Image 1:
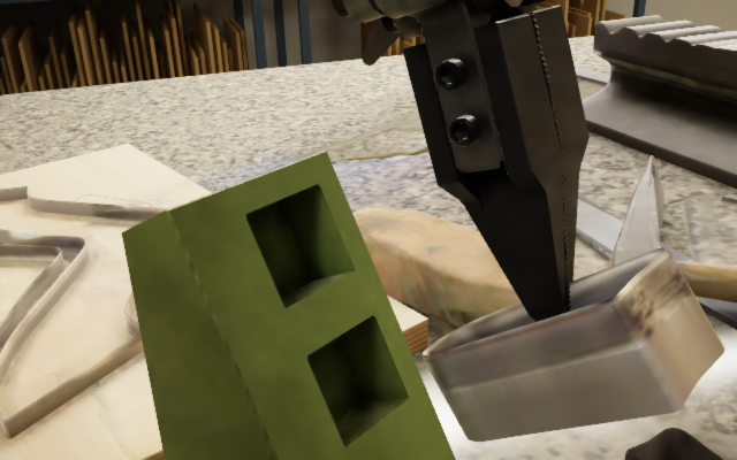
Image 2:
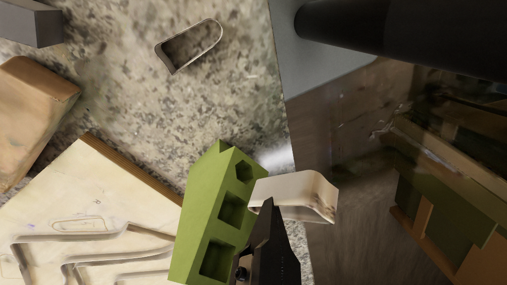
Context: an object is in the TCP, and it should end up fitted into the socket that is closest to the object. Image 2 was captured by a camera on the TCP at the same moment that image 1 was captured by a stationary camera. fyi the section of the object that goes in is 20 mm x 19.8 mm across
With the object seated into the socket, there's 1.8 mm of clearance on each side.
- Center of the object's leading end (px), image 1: [452, 384]
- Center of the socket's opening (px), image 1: [360, 378]
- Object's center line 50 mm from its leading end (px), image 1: [648, 327]
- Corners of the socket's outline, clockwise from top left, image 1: [305, 356], [374, 314], [409, 398], [345, 447]
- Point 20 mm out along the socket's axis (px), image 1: [416, 373]
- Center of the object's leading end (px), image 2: [255, 198]
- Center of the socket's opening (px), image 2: [233, 209]
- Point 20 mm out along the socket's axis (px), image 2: [250, 206]
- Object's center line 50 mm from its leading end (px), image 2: [315, 197]
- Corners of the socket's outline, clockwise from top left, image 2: [226, 189], [247, 202], [240, 230], [217, 218]
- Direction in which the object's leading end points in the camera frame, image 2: [-0.64, 0.21, 0.74]
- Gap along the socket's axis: 26.4 mm
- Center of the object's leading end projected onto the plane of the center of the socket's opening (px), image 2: [232, 203]
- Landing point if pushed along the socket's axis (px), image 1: [374, 389]

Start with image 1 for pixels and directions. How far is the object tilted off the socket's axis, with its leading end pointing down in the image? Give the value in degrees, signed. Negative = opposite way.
8

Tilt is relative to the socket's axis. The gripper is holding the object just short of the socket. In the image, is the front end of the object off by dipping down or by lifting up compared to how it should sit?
down

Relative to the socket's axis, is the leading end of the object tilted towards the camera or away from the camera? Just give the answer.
Away

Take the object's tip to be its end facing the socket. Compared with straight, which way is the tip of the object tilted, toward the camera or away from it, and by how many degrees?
Away from the camera, 3°

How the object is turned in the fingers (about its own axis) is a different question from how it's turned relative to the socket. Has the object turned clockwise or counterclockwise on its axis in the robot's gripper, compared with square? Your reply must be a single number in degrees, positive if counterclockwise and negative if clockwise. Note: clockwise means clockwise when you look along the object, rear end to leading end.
-1

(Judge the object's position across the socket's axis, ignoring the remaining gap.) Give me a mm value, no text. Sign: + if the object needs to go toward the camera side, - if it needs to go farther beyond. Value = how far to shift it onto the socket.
4.2

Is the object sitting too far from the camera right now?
Yes

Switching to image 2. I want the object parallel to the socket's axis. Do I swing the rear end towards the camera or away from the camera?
Away

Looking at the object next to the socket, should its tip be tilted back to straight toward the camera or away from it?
Its tip should be tilted back toward the camera.
